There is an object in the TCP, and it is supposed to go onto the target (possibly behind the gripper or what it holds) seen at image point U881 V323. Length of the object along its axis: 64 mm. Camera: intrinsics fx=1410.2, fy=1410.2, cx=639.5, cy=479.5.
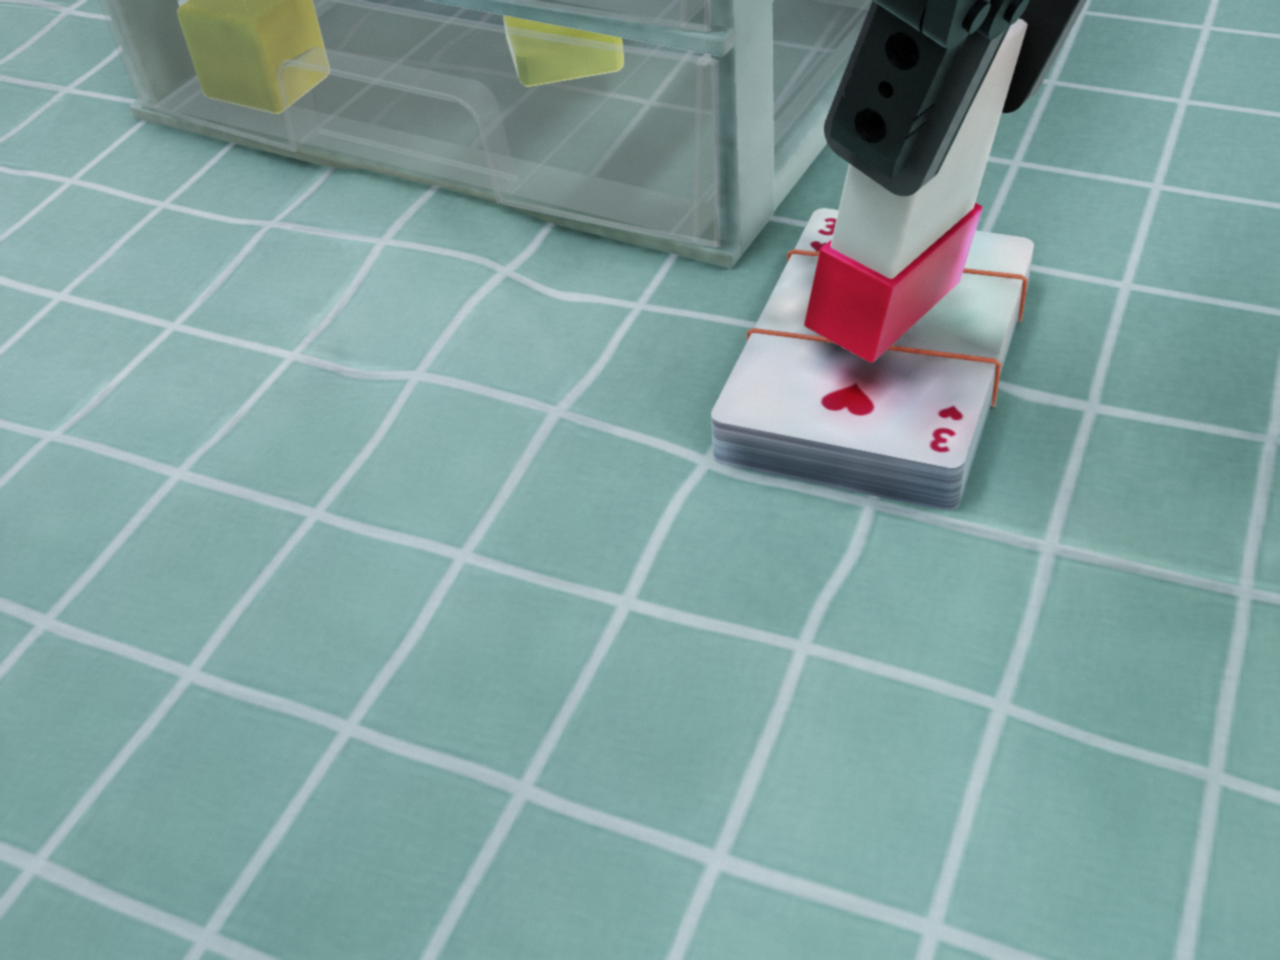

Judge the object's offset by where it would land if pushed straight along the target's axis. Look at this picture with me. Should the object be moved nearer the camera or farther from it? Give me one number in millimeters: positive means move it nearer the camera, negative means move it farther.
-11.5 mm

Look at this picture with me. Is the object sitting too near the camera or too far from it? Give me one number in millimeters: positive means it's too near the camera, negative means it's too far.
+11.5 mm

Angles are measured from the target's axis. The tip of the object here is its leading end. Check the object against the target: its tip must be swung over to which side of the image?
Right

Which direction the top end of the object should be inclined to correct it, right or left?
It should be inclined to the left.

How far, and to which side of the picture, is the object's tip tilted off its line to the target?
9° to the left

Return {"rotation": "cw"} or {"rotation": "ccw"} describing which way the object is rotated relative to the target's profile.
{"rotation": "cw"}

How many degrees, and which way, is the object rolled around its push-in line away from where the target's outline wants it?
18° clockwise.

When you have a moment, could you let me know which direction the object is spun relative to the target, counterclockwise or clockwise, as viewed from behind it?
Clockwise
